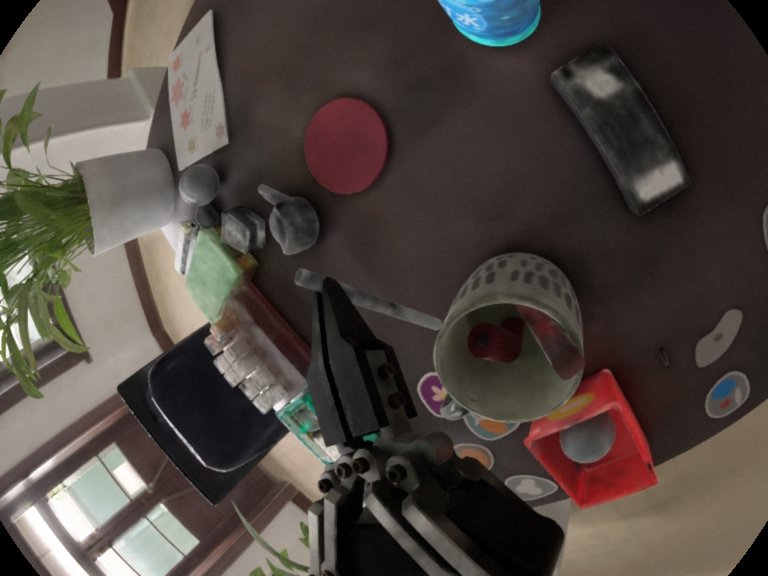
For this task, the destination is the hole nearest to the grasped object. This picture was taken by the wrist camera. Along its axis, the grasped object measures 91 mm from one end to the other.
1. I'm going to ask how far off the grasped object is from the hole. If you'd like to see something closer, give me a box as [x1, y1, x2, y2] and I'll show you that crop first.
[360, 260, 500, 400]
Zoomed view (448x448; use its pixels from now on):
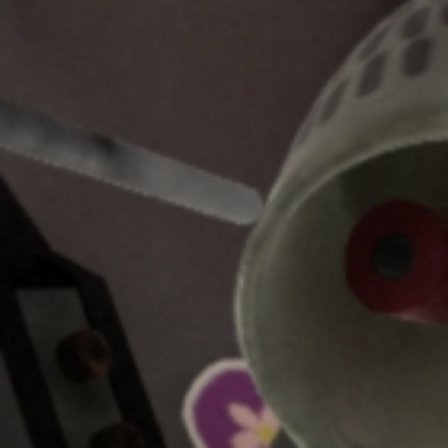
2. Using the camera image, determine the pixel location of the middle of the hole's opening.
(393, 256)
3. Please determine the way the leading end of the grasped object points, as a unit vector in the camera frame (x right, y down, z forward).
[0.68, 0.28, 0.67]
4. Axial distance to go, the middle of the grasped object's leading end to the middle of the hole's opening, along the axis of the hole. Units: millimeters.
40.2 mm
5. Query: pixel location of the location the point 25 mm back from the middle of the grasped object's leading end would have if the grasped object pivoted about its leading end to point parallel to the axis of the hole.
(160, 177)
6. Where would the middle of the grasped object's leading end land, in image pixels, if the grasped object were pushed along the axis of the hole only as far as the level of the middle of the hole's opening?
(356, 242)
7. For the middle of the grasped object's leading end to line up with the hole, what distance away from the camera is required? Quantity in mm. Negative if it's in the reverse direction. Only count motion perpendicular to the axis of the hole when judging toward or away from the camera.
-9.6
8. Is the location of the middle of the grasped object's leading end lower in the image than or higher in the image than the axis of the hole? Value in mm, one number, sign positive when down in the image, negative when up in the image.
-0.3
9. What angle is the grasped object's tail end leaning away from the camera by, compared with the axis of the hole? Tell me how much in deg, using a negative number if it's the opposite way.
-1
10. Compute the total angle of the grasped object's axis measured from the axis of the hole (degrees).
1
